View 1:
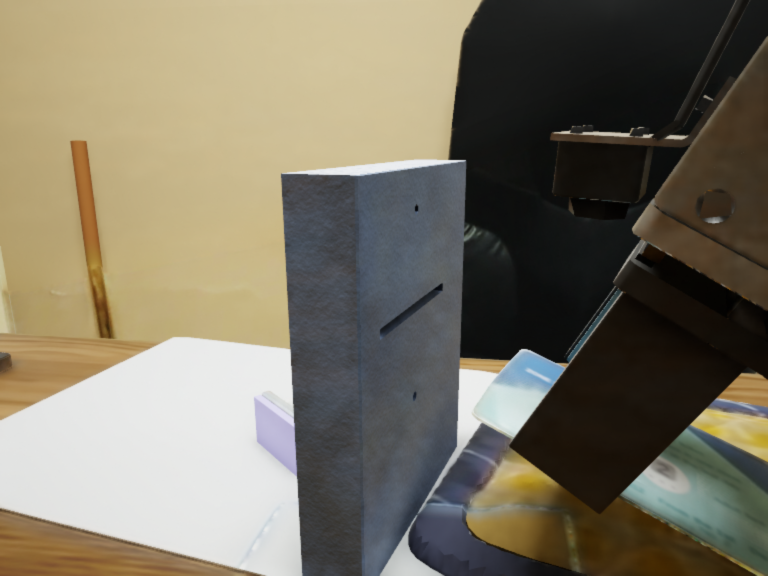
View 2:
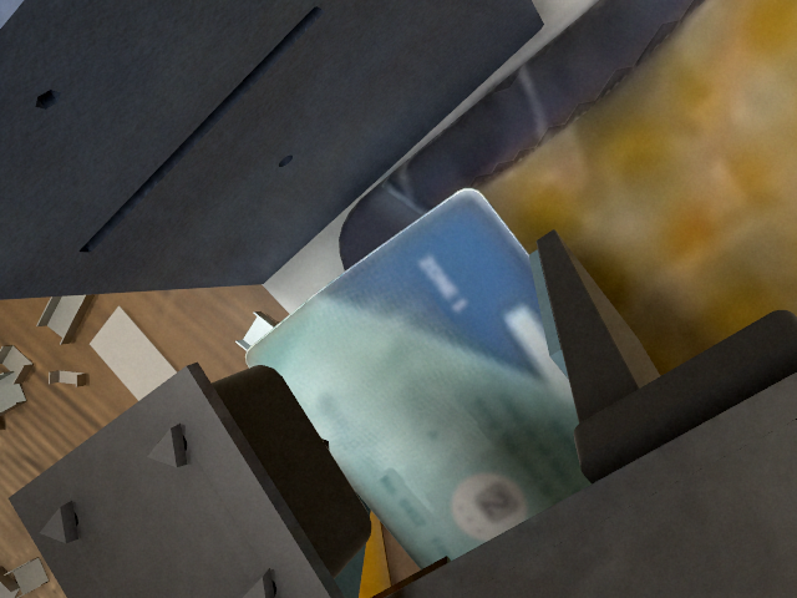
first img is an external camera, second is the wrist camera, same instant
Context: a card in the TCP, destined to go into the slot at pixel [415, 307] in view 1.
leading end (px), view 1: (496, 375)
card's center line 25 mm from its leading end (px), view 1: (562, 408)
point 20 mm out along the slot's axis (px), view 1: (467, 313)
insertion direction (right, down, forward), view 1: [-0.91, -0.10, 0.39]
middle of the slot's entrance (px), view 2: (194, 137)
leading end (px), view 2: (345, 270)
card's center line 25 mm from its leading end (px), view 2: (421, 364)
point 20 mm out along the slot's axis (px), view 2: (258, 221)
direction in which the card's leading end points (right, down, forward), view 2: [-0.62, -0.77, -0.15]
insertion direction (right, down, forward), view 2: [-0.61, -0.78, 0.17]
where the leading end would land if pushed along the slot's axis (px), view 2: (255, 152)
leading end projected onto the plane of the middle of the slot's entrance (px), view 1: (415, 362)
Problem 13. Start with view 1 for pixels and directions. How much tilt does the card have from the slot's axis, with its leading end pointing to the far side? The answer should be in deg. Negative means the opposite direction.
-2.4
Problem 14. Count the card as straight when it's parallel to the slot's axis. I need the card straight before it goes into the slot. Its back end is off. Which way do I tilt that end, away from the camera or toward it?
Toward the camera.
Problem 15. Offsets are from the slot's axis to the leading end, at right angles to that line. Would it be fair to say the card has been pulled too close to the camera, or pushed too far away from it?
pushed
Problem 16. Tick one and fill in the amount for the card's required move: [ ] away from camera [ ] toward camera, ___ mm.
Toward camera, 8.3 mm
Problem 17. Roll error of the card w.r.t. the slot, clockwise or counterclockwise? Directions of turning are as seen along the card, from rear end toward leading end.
counterclockwise
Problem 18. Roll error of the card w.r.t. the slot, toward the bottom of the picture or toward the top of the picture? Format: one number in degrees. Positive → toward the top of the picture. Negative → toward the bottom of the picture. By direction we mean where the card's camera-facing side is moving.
-1.6
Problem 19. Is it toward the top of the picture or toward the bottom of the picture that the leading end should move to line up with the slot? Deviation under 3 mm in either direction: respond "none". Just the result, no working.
up
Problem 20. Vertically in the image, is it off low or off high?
Low
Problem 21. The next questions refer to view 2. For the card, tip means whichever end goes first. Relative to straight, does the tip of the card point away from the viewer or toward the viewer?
toward
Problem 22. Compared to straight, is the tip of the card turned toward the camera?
Yes
